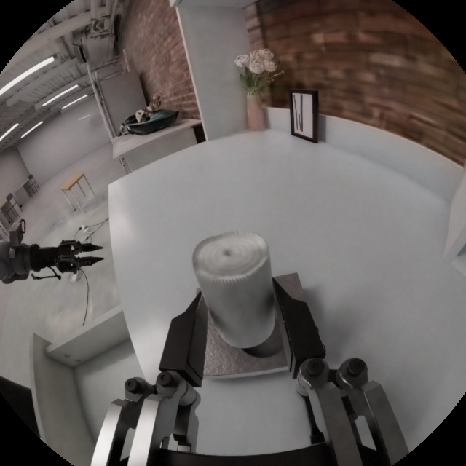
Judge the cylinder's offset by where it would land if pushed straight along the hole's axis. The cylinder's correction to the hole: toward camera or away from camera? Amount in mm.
Toward camera, 2 mm.
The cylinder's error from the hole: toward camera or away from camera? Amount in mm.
Away from camera, 2 mm.
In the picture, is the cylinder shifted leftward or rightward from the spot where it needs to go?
It's shifted leftward.
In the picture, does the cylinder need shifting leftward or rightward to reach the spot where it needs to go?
It needs shifting rightward.
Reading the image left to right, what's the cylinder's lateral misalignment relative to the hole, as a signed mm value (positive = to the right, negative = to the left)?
-10 mm
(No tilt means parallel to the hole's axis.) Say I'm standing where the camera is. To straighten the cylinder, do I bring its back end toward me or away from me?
Toward
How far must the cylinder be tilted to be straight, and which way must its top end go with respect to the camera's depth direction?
12 degrees, top end toward the camera
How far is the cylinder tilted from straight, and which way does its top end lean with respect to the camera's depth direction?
12 degrees, top end away from the camera
